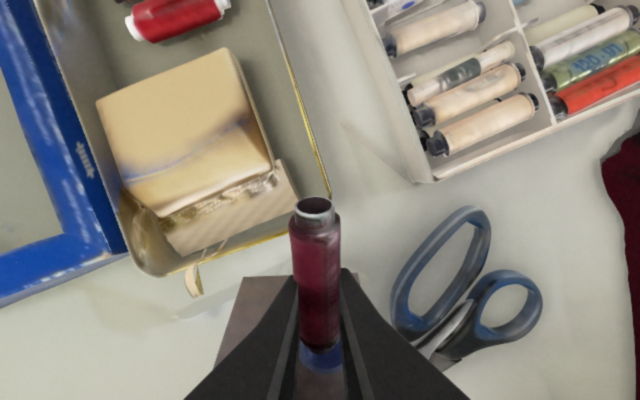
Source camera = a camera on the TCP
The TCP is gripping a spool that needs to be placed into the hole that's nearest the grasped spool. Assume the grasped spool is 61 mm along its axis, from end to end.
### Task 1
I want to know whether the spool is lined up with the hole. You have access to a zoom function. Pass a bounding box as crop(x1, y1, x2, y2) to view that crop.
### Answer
crop(220, 160, 460, 400)
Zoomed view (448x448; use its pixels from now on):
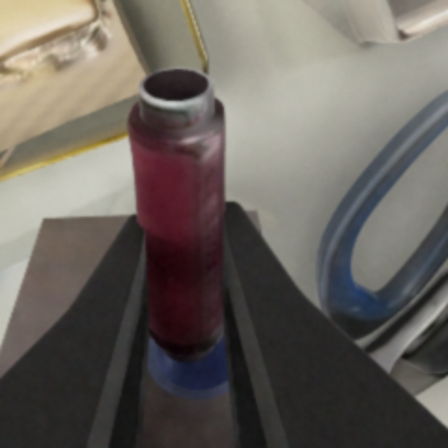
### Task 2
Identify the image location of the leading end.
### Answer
[187, 338]
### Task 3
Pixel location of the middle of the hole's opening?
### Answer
[198, 351]
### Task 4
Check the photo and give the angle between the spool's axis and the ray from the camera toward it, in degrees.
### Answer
37.9 degrees
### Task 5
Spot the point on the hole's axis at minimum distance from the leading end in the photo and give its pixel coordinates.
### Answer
[198, 348]
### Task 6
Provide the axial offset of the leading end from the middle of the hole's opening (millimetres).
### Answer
1.0 mm
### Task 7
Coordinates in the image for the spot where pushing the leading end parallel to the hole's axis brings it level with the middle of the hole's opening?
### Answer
[187, 341]
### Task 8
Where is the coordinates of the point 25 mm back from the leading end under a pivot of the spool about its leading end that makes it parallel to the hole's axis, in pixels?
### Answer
[182, 243]
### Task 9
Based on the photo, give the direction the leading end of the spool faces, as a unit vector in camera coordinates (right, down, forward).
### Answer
[0.03, 0.88, 0.48]
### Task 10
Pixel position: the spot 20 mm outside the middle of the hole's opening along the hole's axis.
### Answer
[195, 276]
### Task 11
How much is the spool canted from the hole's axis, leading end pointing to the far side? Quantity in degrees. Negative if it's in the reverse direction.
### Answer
3.8
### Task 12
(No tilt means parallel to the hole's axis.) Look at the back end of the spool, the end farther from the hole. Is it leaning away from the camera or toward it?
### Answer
Toward it
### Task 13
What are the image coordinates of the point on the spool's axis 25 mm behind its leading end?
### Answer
[183, 249]
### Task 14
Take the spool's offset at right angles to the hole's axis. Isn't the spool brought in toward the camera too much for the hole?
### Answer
No
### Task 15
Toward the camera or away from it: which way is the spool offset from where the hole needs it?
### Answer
Away
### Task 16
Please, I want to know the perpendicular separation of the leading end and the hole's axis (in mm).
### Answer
3.3 mm
